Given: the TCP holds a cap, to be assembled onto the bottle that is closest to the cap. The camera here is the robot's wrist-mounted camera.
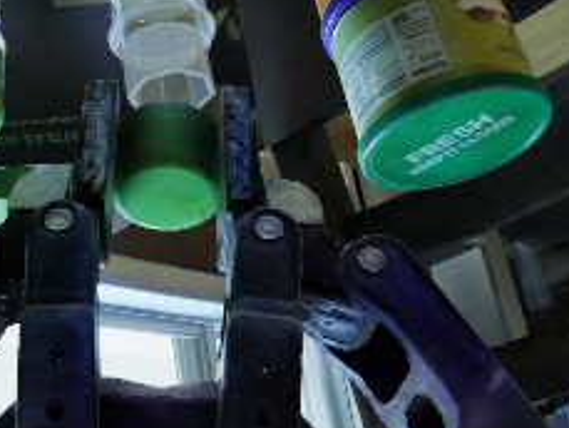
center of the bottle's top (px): (171, 94)
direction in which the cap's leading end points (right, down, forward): [0.01, -0.75, 0.66]
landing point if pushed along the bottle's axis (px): (164, 113)
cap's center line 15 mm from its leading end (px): (166, 190)
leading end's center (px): (168, 141)
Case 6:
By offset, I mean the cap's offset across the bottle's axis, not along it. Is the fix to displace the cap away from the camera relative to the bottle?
No
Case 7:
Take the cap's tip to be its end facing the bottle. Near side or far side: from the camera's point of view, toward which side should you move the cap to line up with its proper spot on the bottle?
Near side
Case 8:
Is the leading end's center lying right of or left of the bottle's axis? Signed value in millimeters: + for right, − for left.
-2.5
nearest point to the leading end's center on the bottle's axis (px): (176, 122)
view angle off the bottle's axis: 57°
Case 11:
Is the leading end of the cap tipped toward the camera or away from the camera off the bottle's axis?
away
